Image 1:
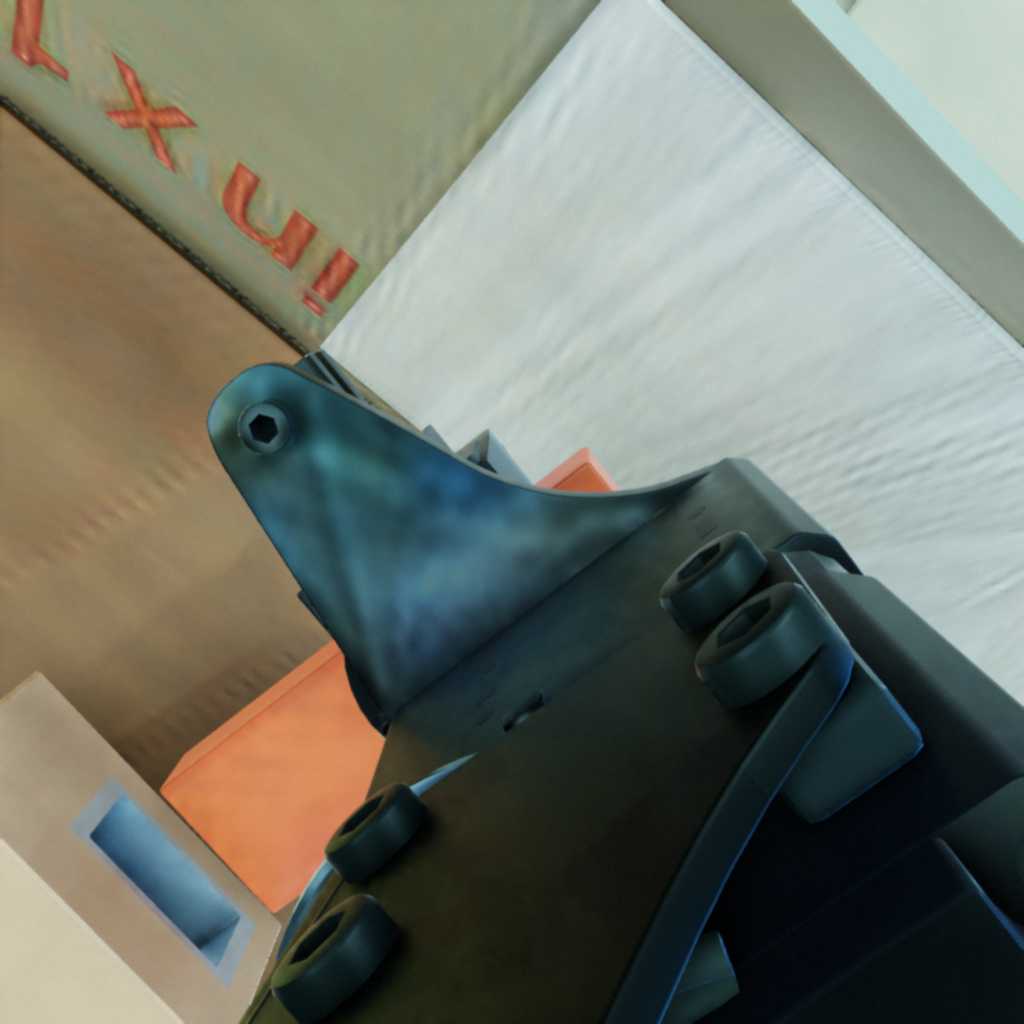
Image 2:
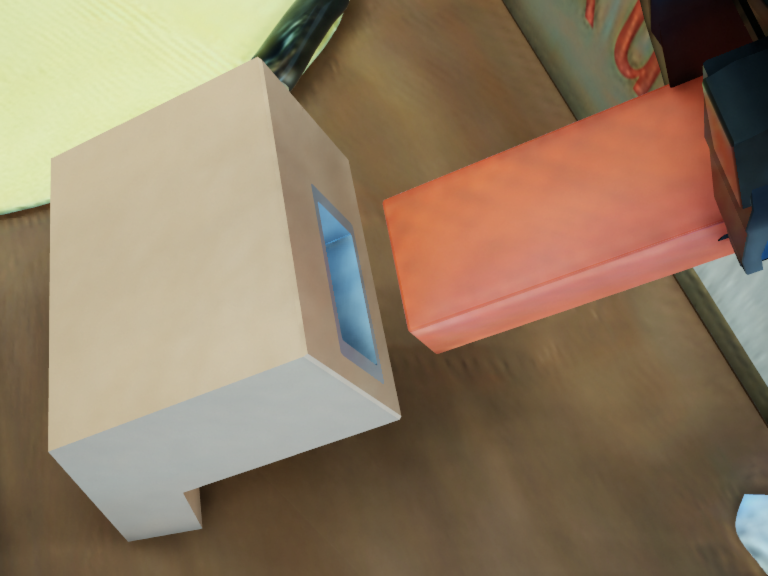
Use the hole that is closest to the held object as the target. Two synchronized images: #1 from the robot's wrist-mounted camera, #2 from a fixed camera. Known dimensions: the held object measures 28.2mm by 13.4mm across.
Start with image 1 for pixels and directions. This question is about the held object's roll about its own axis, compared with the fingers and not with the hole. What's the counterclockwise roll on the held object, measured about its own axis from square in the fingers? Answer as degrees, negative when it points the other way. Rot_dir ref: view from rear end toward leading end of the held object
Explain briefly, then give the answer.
Across its leading end, its midline runs from (170, 772) to (281, 893)
Square in the fingers, that would run from (170, 771) to (281, 894)
So it's rolled about 1° counterclockwise
Answer: 1
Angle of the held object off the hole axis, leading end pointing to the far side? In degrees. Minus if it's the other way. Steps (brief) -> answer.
If it were straight, the held object would be seen about 61° from end-on
It's seen about 60° from end-on
Its rear end leans 61 - 60 = 1° to the near side, so its leading end points to the far side
Answer: 1
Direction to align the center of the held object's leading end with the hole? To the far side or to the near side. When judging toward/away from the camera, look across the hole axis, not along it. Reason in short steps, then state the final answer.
Image 1: leading end at (226, 833), hole at (168, 878)
Image 2: leading end at (408, 277), hole at (347, 282)
Let g be the gap along the axis, d the offset away from image 1's camera, and s the offset downward in image 1
s ≈ 0.2 mm
In image 1 it looks 11.3 mm out along the axis: 0.84 g + 0.54 d = 11.3
In image 2 it looks 3.2 mm across the axis (down is positive): 0.69 d + 0.72 s = 3.2
Solving: g = 10.6 mm, d = 4.4 mm
Answer: near side
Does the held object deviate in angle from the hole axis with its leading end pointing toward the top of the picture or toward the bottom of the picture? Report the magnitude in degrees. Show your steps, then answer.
Leading end at (226, 833)
20 mm back along its center line: (316, 766)
If it were straight, that would be at (315, 763)
The difference has a component of 3.1 px toward the bottom of the picture
At about 6.08 px/mm, that's 3.1 / 6.08 = 0.5 mm
Its rear end leans asin(0.5 / 20) = 1° that way, so its leading end points toward the top of the picture
Answer: up, 1 deg
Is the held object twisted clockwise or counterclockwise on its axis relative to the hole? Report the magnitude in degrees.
counterclockwise, 1 deg
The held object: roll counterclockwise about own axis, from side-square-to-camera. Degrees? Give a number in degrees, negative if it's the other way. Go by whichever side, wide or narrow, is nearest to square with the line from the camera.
14
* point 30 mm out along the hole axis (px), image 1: (302, 772)
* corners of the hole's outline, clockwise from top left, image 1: (122, 793), (241, 916), (217, 968), (88, 836)
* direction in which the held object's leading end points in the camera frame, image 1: [-0.78, 0.60, 0.17]
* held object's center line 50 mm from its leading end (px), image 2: (672, 178)
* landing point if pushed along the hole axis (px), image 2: (358, 296)
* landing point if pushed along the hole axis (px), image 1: (181, 869)
